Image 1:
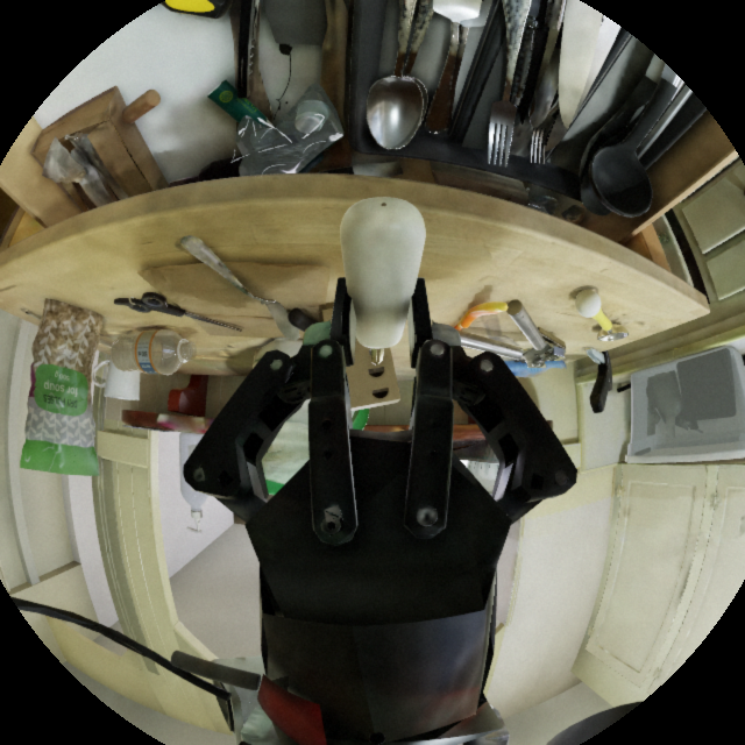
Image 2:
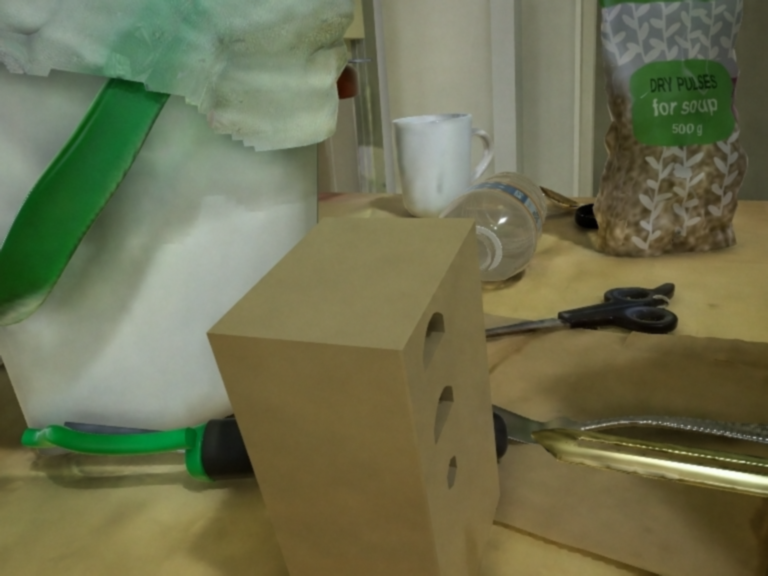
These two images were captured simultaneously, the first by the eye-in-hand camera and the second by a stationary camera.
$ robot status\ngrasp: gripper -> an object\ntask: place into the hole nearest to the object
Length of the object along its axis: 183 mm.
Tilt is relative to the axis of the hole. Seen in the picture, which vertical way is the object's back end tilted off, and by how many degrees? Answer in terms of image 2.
Down, 4°

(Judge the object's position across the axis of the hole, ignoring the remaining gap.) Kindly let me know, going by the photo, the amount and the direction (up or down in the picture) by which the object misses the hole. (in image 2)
Down, 3 mm

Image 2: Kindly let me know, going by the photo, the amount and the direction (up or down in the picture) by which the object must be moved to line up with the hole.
Up, 3 mm

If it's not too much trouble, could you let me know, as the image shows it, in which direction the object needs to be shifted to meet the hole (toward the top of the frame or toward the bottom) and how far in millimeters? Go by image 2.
Toward the top of the frame, 3 mm

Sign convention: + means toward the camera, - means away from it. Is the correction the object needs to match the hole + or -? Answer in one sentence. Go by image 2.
The correction is +.

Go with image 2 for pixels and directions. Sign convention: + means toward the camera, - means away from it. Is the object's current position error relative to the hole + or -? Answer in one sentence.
The error is -.
